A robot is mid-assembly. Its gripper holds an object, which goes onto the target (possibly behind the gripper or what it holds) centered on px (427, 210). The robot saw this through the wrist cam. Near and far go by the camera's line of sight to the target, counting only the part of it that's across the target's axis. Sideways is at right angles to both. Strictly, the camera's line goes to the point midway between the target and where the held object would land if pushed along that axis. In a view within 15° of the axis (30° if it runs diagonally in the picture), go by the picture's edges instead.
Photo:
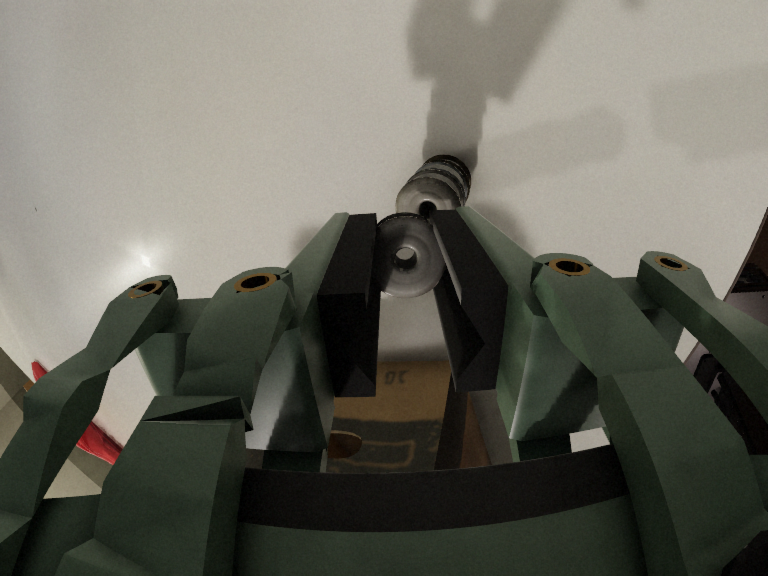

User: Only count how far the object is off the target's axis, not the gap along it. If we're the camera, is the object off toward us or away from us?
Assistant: away from us
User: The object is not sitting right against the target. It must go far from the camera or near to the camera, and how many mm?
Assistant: Near to the camera, by 6.6 mm.
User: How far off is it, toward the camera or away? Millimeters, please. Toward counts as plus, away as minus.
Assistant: -6.6 mm
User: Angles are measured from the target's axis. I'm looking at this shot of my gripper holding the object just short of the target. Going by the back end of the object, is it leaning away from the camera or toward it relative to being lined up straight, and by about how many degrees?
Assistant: Toward the camera, 20°
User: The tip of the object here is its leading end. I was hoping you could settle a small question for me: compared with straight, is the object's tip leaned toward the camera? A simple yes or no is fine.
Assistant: No
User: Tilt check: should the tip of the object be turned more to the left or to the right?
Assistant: right
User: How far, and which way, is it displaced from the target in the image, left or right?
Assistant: 0.9 mm left
